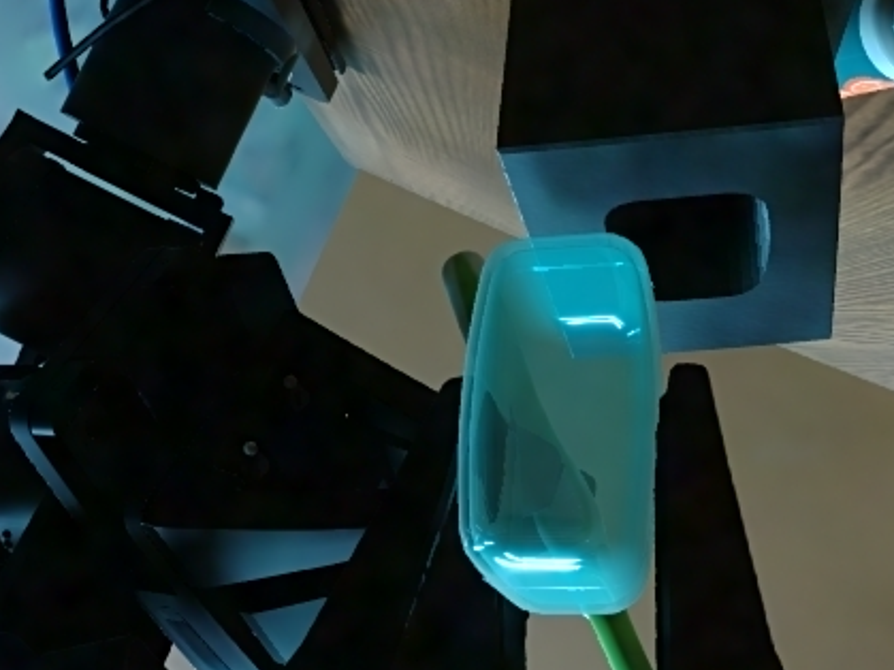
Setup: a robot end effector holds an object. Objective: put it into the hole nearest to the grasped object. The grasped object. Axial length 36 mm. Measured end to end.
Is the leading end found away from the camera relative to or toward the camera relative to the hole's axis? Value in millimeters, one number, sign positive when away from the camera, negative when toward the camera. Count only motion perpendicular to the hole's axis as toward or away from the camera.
-11

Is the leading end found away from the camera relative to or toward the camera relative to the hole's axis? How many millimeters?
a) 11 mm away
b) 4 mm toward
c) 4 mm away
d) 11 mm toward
d

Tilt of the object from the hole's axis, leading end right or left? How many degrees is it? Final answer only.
right, 1°

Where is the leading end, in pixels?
[577, 279]

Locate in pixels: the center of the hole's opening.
[690, 252]

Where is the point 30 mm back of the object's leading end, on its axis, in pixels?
[564, 537]

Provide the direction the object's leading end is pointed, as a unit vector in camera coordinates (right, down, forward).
[0.05, -0.72, 0.69]

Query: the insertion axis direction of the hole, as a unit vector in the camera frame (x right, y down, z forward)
[0.04, -0.74, 0.67]

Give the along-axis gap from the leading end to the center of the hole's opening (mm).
11 mm

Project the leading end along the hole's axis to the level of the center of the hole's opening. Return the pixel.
[579, 200]
